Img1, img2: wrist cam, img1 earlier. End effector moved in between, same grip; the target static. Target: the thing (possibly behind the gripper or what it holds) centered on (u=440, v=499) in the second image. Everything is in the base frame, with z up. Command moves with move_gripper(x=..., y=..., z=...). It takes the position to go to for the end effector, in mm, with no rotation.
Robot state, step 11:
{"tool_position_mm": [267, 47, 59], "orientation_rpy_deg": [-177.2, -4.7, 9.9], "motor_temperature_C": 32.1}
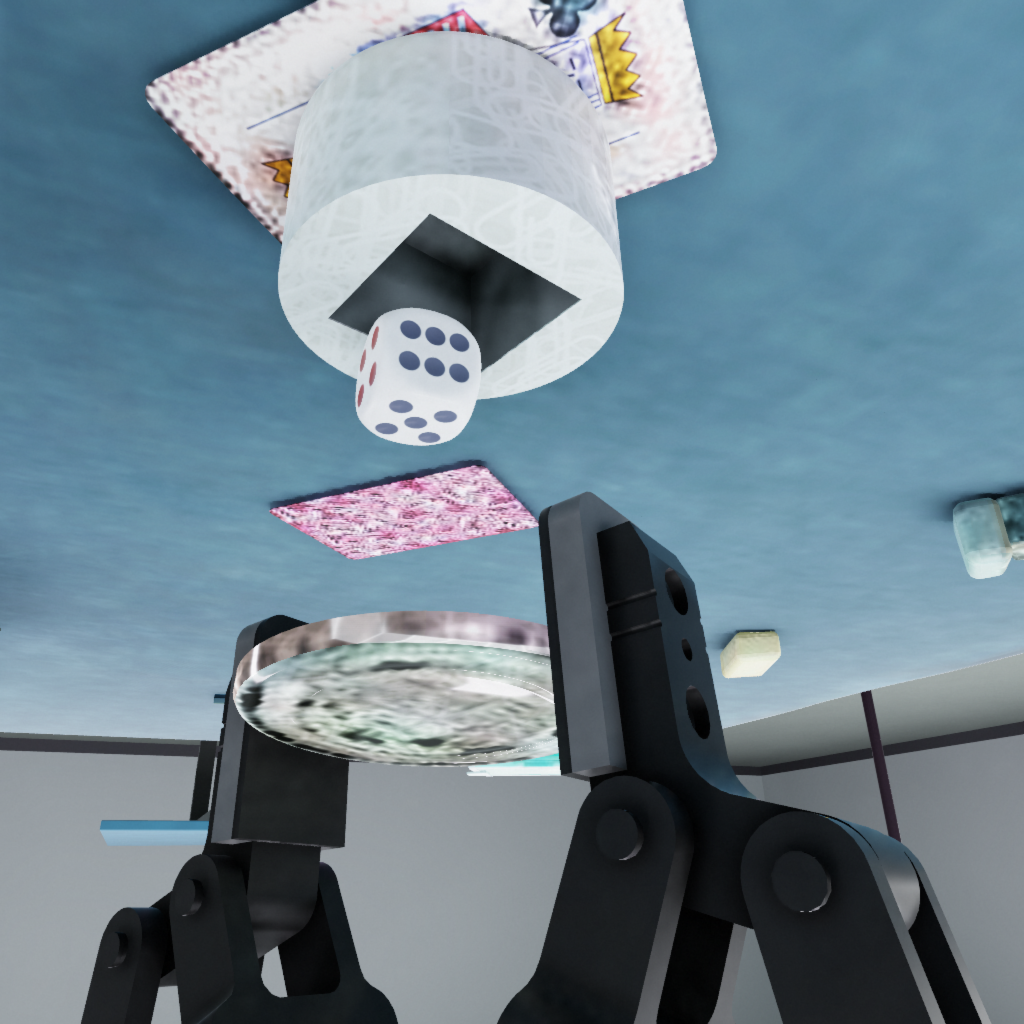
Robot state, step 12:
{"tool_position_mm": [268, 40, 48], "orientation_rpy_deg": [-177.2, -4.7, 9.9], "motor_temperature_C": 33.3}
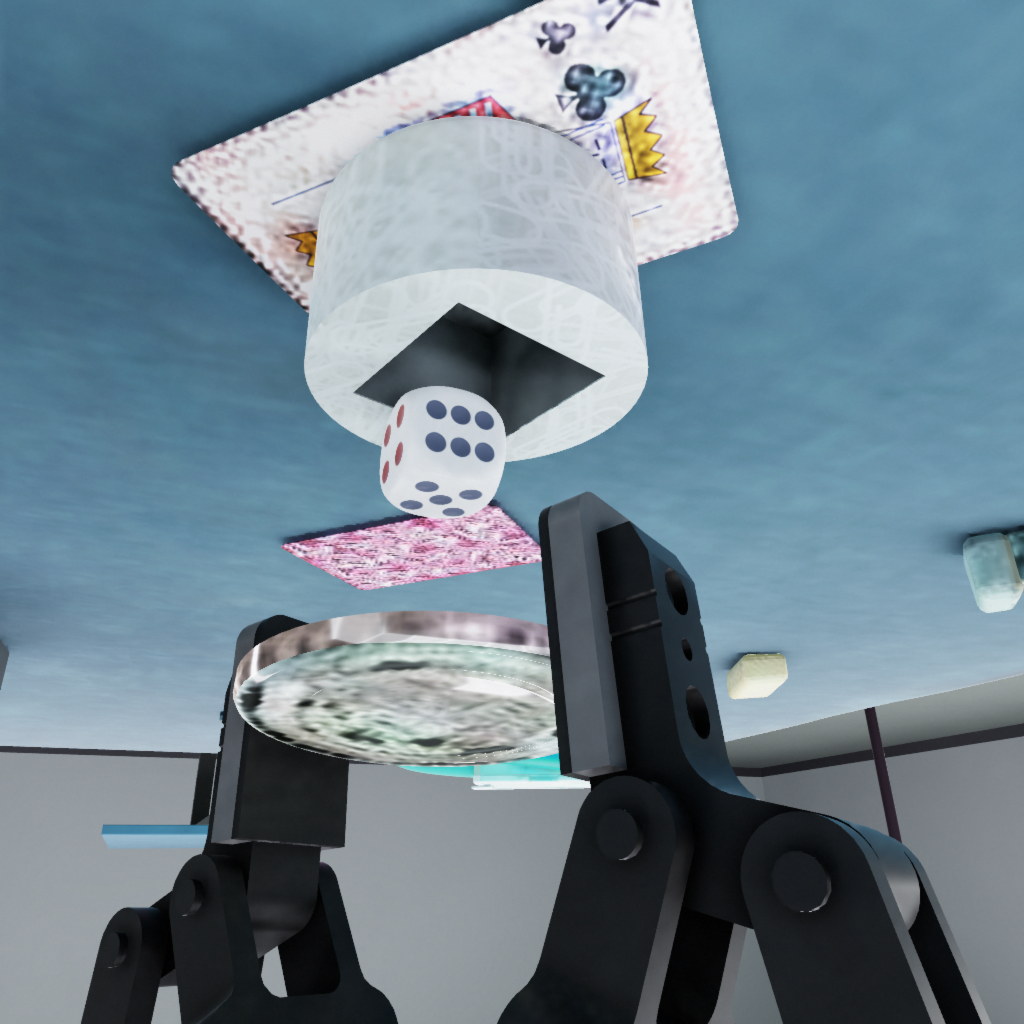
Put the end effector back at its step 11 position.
move_gripper(x=267, y=47, z=59)
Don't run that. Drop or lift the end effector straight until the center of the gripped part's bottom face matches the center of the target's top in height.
move_gripper(x=268, y=40, z=17)
